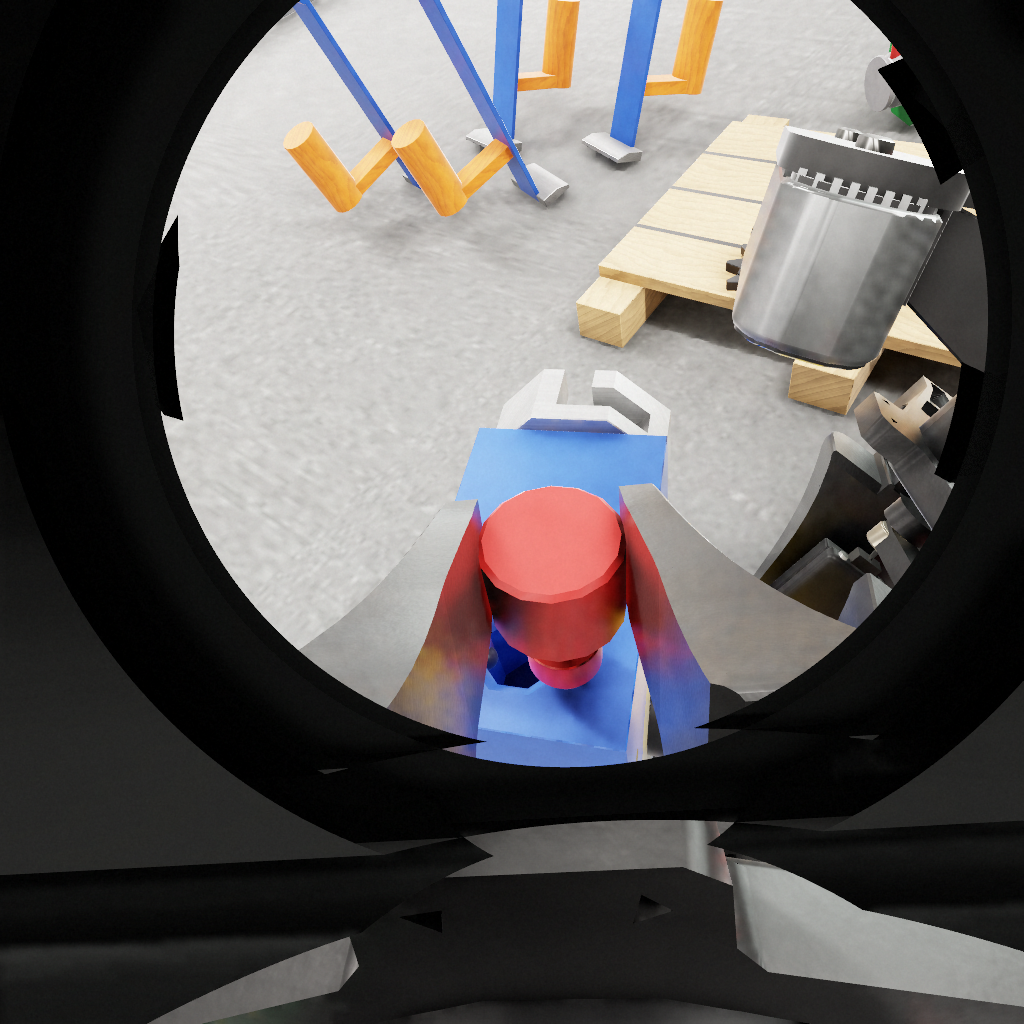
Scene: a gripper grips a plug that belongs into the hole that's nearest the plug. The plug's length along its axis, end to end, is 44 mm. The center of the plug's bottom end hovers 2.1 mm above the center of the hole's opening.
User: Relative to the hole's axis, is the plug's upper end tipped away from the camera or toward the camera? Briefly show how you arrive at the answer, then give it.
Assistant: If it were straight, the plug would be seen about 27° from end-on
It's seen about 30° from end-on
Its upper end leans 30 - 27 = 3° away from the camera, so its lower end points toward the camera
Final answer: away
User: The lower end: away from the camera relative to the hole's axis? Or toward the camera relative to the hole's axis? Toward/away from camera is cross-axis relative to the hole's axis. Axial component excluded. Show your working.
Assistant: Lower end at [566, 664], hole at [519, 647]
Gap along the axis ≈ 2.1 mm
Pushed straight in, it lands at [567, 668]
Its miss has a component of 35.0 px toward the camera
Scale that way ≈ 4.01 px/mm
Offset = 35.0 / 4.01 = 8.7 mm
Final answer: toward
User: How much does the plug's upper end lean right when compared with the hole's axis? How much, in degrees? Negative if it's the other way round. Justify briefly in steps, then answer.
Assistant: Lower end at [566, 664]
30 mm back along its center line: [556, 584]
If it were straight, that would be at [546, 592]
The difference has a component of 11.9 px right
At about 5.32 px/mm, that's 11.9 / 5.32 = 2.2 mm
Its upper end leans asin(2.2 / 30) = 4° that way, so its lower end points left
Final answer: 4
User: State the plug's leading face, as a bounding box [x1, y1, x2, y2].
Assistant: [535, 637, 597, 692]
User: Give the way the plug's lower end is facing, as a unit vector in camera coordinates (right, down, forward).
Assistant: [0.12, 0.66, 0.74]
